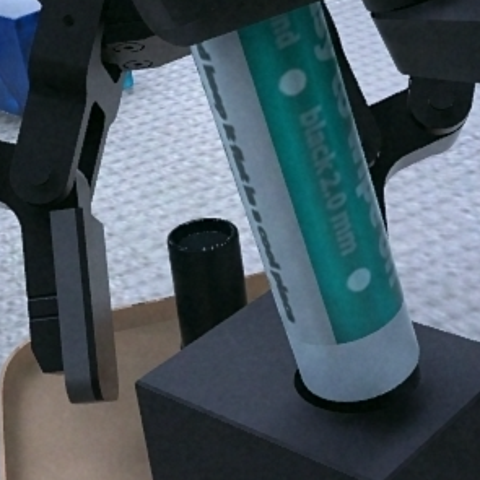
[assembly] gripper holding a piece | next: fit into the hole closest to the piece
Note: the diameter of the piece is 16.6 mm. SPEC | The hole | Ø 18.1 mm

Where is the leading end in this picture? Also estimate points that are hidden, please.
(360, 364)

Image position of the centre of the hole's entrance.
(356, 376)

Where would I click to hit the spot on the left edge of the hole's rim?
(293, 380)

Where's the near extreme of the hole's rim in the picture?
(360, 413)

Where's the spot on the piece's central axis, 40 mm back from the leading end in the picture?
(281, 111)

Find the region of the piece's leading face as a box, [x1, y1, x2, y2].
[302, 327, 420, 403]

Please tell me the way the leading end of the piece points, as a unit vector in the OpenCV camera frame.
[0.31, 0.83, 0.46]

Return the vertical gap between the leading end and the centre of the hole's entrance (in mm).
4.9 mm

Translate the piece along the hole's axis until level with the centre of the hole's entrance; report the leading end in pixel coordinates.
(363, 393)

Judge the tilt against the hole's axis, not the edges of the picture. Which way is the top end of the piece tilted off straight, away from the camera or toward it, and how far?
Toward the camera, 4 degrees

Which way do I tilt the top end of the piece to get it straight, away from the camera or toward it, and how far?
Away from the camera, 4 degrees

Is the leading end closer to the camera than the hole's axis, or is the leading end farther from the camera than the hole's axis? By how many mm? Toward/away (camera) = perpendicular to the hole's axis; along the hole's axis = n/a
closer, 4.4 mm

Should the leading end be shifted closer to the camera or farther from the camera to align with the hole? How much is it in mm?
farther, 4.4 mm

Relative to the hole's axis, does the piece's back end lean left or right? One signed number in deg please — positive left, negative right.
10
